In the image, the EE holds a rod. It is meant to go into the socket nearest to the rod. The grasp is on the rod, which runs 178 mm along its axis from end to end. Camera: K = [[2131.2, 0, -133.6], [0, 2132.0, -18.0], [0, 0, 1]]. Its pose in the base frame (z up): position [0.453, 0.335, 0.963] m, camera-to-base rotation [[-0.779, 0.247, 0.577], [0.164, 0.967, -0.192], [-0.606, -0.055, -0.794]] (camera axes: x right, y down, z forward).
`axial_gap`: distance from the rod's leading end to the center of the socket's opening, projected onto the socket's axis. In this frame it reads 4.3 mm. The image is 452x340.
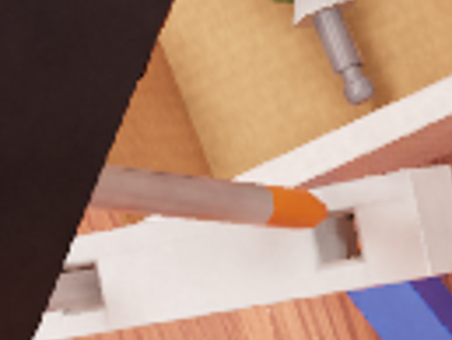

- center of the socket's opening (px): (334, 239)
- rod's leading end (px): (320, 212)
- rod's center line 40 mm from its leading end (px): (125, 190)
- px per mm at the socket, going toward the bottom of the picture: 7.7
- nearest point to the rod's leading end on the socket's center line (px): (320, 240)
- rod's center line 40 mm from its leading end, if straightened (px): (168, 222)
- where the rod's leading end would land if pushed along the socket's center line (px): (335, 211)
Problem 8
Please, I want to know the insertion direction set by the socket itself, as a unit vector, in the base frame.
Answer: [0.00, 0.00, -1.00]
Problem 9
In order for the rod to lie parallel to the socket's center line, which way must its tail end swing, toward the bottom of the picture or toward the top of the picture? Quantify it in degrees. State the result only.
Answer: down, 6°
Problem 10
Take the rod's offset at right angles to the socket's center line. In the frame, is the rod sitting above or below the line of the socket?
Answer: Above
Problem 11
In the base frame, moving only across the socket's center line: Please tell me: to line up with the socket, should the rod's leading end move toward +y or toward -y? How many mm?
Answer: +y, 3.6 mm
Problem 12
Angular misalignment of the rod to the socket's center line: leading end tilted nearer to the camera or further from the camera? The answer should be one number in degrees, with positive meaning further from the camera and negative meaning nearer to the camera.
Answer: -8
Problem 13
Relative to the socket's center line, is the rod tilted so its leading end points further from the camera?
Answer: no
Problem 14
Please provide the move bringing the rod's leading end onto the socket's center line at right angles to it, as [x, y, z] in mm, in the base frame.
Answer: [0.9, 3.6, 0.0]
